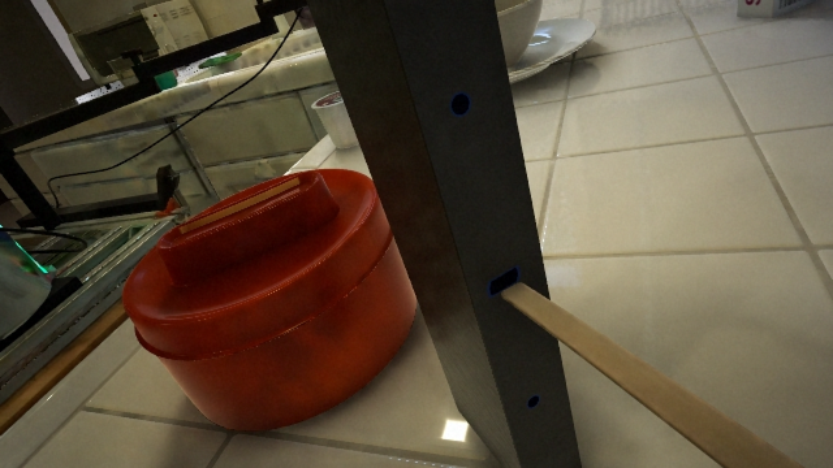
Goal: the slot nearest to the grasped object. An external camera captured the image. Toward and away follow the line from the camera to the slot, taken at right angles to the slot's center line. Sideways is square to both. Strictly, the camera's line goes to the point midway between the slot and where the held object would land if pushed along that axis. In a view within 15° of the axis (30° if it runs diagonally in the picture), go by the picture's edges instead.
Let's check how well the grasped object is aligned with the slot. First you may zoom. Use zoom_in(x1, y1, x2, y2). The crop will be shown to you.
zoom_in(460, 230, 640, 410)
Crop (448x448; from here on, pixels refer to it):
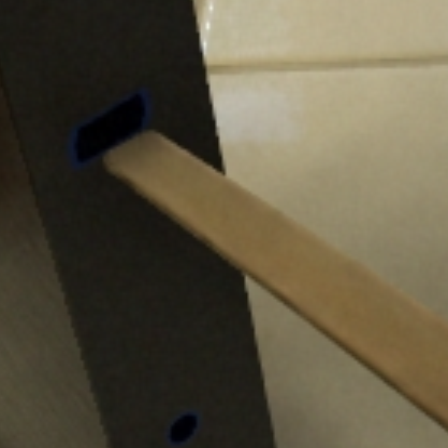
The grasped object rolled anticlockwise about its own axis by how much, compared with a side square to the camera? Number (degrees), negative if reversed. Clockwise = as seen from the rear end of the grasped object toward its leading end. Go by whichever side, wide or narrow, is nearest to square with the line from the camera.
-27
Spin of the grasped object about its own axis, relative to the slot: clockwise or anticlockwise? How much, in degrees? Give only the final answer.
2° anticlockwise
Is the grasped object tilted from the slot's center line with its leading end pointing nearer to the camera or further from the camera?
Further
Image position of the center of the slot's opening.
(110, 128)
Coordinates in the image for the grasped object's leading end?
(128, 147)
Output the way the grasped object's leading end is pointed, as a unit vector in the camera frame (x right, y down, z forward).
[-0.27, -0.25, 0.93]
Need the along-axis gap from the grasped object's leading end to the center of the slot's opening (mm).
3.1
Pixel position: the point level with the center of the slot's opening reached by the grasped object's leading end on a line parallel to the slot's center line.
(106, 131)
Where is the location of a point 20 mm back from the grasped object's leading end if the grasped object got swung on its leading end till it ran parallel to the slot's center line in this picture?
(294, 272)
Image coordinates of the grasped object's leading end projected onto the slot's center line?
(131, 144)
